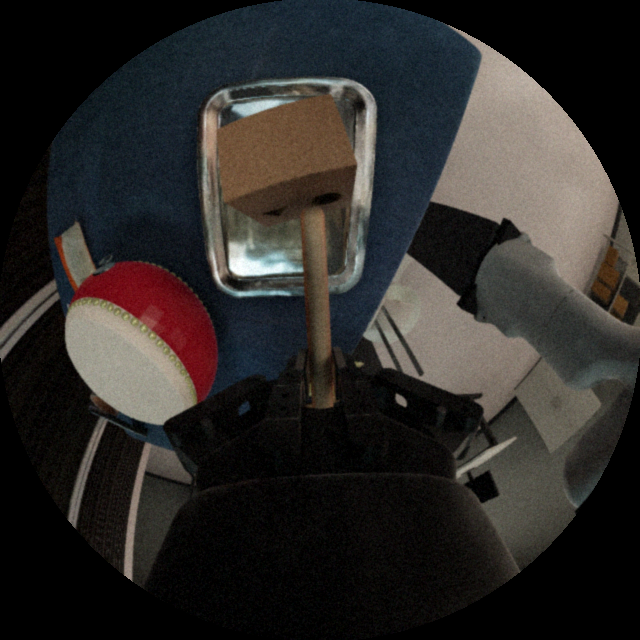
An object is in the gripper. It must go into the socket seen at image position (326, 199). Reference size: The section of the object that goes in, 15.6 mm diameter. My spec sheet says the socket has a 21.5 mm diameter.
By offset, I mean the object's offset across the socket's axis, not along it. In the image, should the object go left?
No

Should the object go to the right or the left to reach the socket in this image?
The right

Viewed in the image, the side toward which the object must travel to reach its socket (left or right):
Right

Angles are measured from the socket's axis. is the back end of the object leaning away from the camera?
no

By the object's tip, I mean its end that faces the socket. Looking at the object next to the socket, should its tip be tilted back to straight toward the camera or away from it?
Its tip should be tilted back toward the camera.

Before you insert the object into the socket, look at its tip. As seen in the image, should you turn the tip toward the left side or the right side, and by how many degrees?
The left side, 9 degrees

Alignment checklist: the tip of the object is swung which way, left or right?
right

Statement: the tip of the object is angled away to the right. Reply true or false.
true

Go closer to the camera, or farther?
Farther.

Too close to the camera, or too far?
Too close.
